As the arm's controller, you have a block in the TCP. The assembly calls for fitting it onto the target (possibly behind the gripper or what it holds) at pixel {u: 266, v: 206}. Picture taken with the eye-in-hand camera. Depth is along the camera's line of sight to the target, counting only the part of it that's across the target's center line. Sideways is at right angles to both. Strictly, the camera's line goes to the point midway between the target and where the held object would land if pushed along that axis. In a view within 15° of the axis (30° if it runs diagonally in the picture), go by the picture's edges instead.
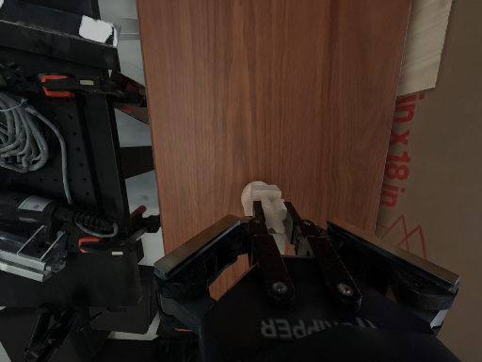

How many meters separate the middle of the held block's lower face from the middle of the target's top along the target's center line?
Can't tell exactly from this far: roughly 0.0000 to 0.0080 m. A closer look would help.
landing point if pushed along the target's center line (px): x=268, y=206
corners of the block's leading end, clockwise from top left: x=259, y=195, x=283, y=199, x=278, y=220, x=255, y=217
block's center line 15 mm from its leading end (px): x=271, y=215
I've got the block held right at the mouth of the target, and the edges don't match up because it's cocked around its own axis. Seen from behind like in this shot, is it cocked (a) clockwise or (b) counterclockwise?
a
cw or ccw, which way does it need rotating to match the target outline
ccw
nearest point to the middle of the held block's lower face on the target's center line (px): x=266, y=208
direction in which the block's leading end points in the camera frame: [0.02, -0.28, 0.96]
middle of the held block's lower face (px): x=269, y=208
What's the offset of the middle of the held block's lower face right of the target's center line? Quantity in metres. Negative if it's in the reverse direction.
0.0028
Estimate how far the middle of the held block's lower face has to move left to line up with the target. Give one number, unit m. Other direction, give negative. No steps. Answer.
0.0028
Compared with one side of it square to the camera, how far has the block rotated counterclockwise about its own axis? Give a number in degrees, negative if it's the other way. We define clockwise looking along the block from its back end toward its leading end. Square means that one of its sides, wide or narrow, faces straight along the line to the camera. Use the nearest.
-28
